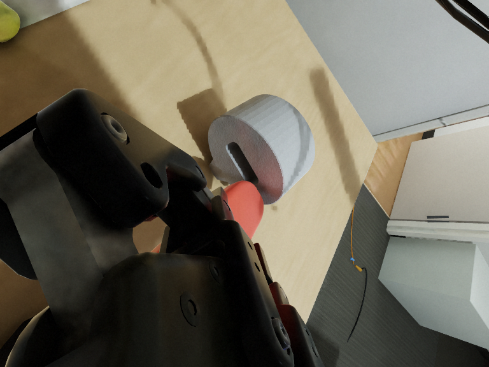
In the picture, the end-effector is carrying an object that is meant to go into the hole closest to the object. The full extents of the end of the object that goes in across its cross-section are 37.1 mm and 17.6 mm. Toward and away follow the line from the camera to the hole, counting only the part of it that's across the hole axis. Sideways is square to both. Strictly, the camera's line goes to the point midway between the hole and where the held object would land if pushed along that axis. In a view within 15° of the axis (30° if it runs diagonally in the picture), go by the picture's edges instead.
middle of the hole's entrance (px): (241, 164)
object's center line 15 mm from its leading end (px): (243, 203)
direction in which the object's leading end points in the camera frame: [0.42, -0.46, 0.78]
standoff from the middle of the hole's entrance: 8 mm
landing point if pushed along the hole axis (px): (257, 188)
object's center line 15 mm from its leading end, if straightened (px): (238, 204)
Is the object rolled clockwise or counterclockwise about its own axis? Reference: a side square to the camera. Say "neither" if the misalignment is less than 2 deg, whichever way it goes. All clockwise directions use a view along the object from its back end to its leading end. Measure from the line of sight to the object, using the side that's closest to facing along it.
clockwise
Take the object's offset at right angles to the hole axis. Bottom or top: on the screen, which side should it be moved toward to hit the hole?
top
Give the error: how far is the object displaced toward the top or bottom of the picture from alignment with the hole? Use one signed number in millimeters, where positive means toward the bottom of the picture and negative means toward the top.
+23 mm
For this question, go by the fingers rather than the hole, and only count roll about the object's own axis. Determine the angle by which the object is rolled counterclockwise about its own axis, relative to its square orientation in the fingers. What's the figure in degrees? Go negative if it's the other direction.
-0.4
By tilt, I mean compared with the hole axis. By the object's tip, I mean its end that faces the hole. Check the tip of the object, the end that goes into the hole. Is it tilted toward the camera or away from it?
Away from it
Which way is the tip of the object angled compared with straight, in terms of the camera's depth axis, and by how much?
Away from the camera, 21.9°
